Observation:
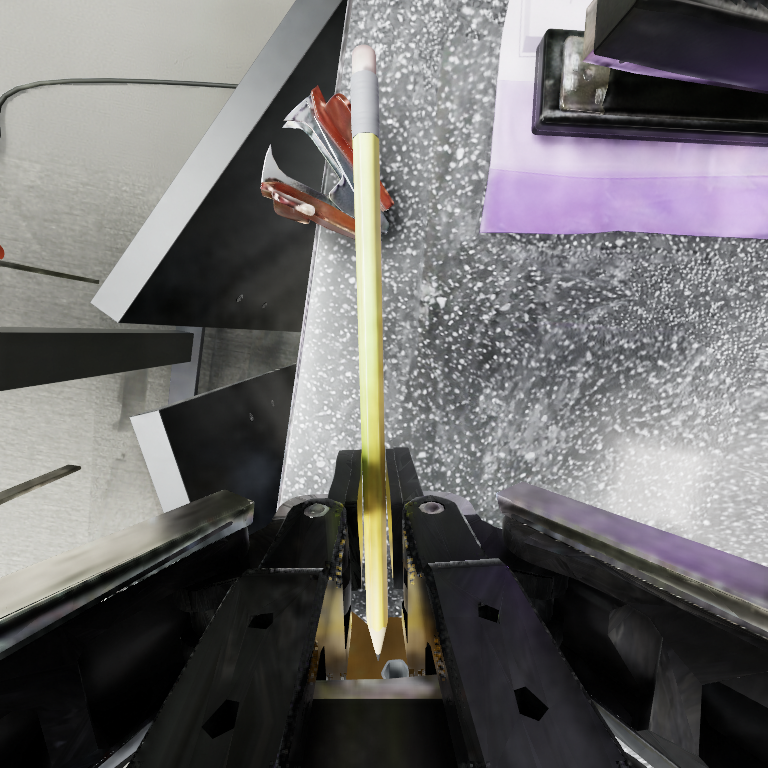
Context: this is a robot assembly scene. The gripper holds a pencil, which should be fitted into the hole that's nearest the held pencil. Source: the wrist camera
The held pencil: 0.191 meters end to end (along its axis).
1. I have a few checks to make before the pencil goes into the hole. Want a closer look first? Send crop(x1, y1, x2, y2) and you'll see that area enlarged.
crop(310, 590, 470, 750)
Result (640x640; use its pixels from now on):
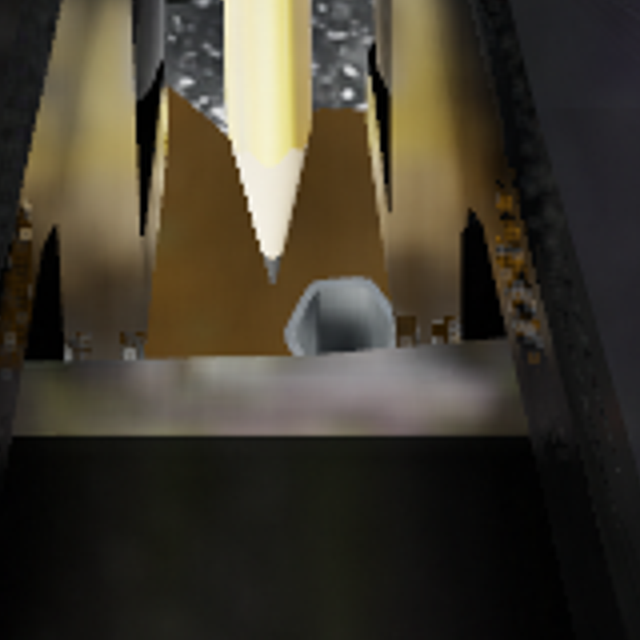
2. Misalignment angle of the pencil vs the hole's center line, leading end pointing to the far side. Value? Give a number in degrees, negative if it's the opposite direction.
0.4
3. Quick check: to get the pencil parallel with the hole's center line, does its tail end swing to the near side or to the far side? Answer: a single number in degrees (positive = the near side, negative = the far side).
-0.4
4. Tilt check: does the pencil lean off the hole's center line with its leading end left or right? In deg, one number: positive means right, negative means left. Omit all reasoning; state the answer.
-1.0
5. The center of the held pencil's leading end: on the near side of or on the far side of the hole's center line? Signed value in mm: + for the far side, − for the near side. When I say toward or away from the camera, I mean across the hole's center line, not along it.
-3.4
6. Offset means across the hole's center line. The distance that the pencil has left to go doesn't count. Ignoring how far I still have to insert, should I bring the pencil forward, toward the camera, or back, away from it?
I should bring it back.
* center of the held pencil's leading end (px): (273, 281)
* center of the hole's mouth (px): (344, 331)
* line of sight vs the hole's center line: 40.4°
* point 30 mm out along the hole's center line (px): (334, 43)
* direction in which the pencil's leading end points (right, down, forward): [0.02, 0.99, 0.15]
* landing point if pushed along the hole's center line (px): (277, 373)
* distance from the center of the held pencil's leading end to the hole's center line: 7.1 mm
